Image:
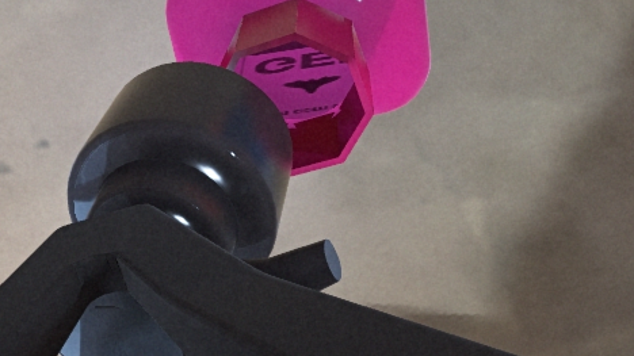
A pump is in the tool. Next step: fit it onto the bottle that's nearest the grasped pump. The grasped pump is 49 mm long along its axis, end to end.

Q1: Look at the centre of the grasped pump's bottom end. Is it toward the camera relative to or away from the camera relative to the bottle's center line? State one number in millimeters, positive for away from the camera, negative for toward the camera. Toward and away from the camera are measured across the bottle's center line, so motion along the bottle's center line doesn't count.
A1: 8.6

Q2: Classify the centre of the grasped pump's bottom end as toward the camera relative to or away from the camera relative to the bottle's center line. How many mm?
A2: 8.6 mm away

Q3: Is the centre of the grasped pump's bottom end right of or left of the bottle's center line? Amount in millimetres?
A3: 15.5 mm left

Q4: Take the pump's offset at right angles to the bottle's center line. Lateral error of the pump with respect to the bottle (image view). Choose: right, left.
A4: Left

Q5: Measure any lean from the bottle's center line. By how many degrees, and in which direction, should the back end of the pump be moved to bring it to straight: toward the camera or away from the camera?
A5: 3°, toward the camera

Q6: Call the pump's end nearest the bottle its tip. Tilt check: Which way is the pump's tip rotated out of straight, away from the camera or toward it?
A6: The tip is rotated 3° toward the camera.

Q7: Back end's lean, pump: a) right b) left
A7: b

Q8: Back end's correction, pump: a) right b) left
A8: a

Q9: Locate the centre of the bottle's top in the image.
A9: [290, 109]

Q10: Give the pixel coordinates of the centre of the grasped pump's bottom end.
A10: [196, 148]

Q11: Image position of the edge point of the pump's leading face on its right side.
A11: [291, 170]

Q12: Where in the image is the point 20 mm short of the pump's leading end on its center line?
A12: [170, 211]

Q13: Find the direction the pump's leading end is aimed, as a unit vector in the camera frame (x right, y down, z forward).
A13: [0.25, -0.49, 0.84]

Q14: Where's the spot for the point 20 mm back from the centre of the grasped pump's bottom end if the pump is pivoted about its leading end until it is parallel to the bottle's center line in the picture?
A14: [179, 208]

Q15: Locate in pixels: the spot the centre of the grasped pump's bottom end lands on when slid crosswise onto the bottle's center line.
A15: [289, 123]

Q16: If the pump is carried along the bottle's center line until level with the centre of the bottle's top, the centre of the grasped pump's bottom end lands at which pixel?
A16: [201, 134]
